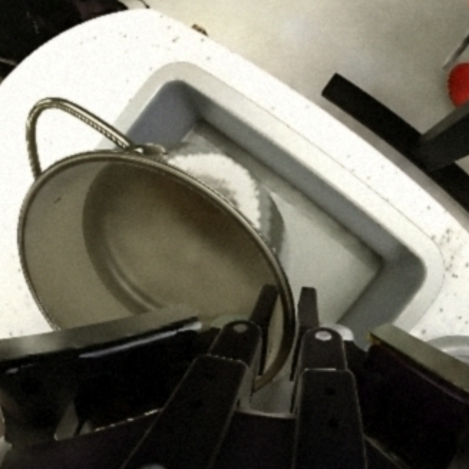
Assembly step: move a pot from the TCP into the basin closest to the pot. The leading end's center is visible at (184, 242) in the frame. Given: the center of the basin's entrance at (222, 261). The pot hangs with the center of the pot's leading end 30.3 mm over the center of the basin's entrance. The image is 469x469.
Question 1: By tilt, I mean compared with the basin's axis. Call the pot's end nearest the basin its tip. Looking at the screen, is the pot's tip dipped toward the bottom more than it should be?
No
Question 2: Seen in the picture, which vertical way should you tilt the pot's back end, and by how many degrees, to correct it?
Up, 24°
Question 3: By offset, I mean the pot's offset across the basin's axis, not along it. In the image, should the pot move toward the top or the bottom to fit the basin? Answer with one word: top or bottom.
bottom
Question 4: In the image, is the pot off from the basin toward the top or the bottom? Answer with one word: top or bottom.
top
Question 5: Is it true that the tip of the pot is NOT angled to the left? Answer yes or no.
yes
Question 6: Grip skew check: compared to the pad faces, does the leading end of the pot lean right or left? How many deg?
1° right
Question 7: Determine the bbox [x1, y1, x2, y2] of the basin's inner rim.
[53, 71, 434, 440]
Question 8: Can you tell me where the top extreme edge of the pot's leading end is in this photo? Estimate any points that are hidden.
(168, 150)
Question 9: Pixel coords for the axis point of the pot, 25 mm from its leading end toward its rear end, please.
(165, 264)
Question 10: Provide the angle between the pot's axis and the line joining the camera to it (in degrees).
36
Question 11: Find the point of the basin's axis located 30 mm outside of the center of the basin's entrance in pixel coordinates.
(211, 267)
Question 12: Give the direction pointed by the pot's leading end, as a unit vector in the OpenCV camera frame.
[0.32, -0.31, 0.90]
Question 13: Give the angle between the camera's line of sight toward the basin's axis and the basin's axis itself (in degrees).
14
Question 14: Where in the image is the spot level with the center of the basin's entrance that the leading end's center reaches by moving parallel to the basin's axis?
(199, 239)
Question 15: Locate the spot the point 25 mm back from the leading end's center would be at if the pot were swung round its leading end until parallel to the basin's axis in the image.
(167, 244)
